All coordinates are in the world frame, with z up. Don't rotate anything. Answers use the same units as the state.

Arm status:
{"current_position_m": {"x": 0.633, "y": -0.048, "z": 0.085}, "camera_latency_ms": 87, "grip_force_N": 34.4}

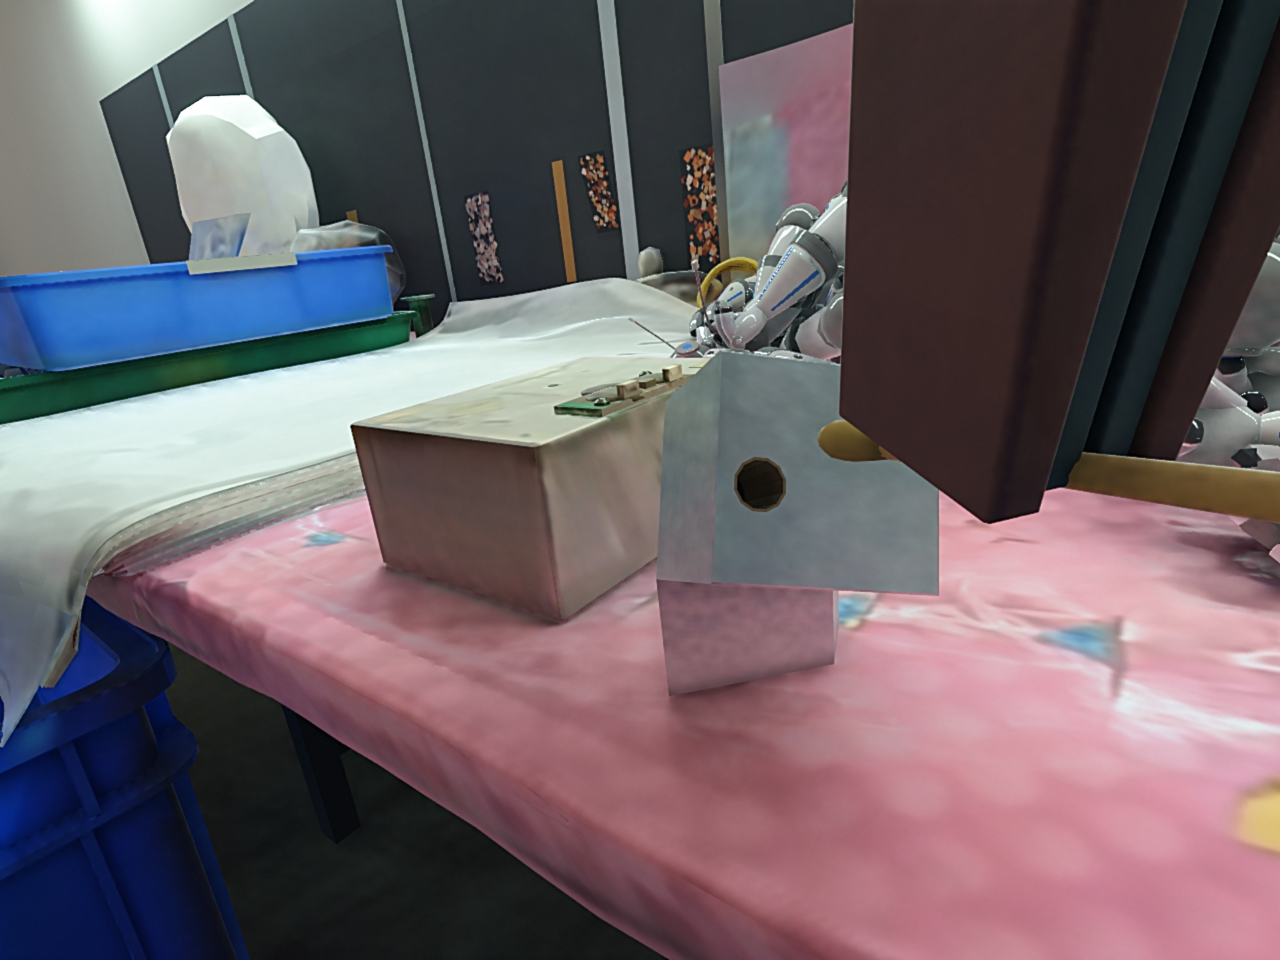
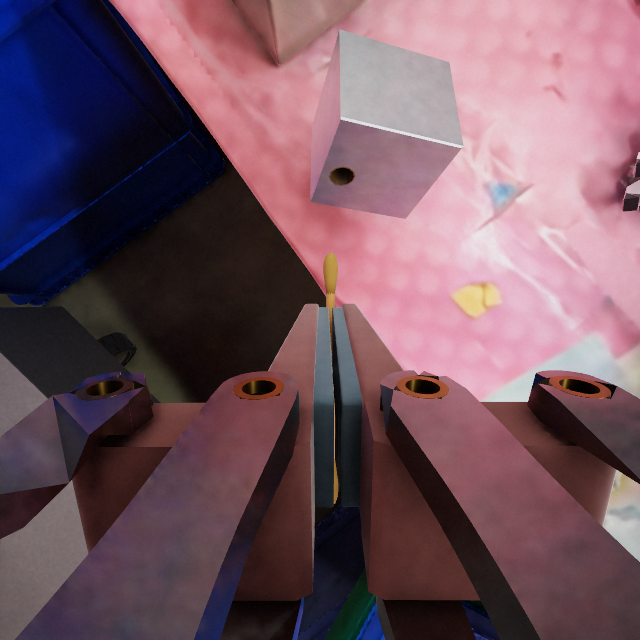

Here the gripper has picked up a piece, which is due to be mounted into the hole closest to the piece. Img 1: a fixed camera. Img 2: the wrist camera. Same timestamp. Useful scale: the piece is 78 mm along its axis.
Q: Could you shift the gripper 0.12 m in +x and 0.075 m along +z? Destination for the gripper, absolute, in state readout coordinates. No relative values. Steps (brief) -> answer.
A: Now at {"x": 0.633, "y": -0.048, "z": 0.085}
Move by {"x": 0.120, "y": 0.000, "z": 0.075}
x: 0.633 + 0.120 = 0.753
y: -0.048 + 0.000 = -0.048
z: 0.085 + 0.075 = 0.160
=> {"x": 0.753, "y": -0.048, "z": 0.160}
